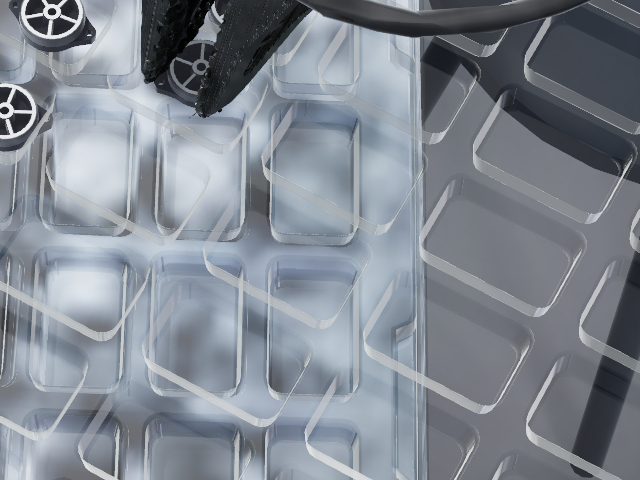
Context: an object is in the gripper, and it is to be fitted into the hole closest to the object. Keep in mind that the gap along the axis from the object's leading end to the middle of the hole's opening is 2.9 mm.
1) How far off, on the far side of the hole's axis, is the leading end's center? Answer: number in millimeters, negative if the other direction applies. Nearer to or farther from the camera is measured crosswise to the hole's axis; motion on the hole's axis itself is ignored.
-0.9

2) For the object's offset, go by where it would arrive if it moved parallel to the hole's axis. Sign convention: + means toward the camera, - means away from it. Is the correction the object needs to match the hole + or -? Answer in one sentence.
The correction is -.

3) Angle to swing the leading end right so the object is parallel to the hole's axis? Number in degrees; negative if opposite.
-0.9

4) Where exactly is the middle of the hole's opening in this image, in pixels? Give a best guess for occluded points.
(187, 79)

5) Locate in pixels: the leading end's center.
(200, 78)

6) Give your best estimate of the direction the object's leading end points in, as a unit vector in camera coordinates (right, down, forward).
[-0.06, 0.41, 0.91]

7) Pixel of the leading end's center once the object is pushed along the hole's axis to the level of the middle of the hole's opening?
(200, 83)
